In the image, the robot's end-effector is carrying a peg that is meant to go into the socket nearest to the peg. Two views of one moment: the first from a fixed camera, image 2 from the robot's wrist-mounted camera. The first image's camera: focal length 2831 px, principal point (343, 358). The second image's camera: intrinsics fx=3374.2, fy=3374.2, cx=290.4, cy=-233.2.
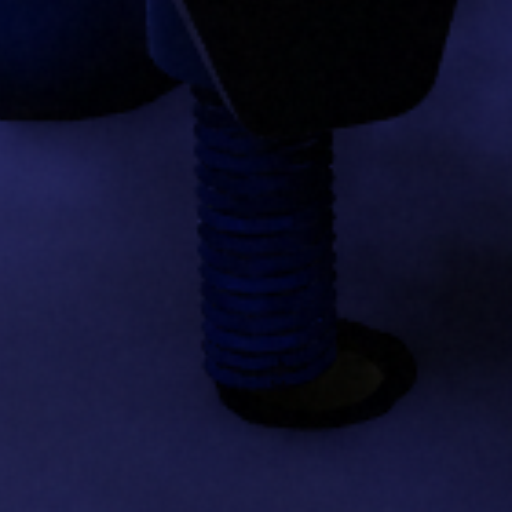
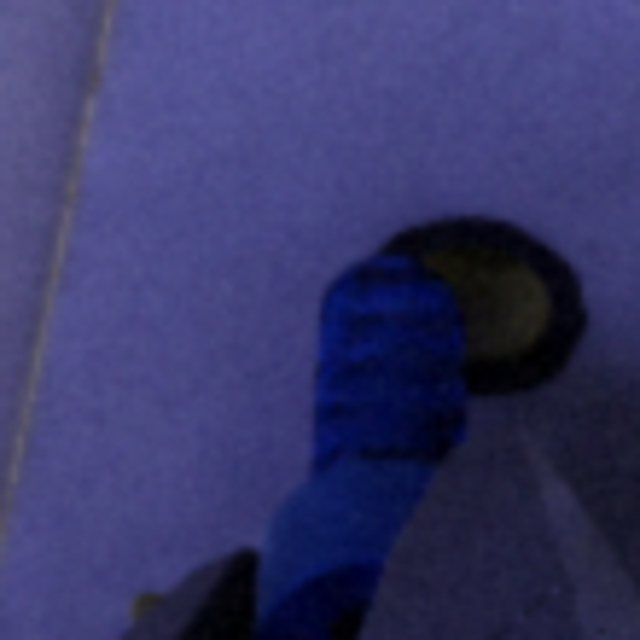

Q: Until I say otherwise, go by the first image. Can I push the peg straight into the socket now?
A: No. Swing the peg's back end 5 degrees towards the camera, pivoting on its leading end. Shift the peg 3 mm right and 4 mm away from the camera. Then push it straight in.
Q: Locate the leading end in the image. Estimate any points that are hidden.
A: (270, 361)
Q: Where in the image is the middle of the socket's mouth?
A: (314, 372)
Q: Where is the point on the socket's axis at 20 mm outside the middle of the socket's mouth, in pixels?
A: (305, 90)
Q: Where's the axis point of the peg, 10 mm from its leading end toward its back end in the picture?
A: (265, 213)
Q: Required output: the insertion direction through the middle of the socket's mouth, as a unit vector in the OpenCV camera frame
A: [0.02, 0.84, 0.54]
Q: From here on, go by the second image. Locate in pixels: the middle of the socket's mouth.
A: (474, 307)
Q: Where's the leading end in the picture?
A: (392, 316)
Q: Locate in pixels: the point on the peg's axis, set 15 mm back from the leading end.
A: (388, 486)
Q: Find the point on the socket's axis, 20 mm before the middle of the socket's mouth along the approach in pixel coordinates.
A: (442, 539)
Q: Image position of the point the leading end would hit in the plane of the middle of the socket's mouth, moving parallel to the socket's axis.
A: (398, 280)
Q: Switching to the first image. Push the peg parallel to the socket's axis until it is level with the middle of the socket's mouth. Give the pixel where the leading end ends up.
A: (272, 407)
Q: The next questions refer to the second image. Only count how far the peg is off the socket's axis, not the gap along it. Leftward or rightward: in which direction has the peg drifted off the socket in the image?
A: Leftward
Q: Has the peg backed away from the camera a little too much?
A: No
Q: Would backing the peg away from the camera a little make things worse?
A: No
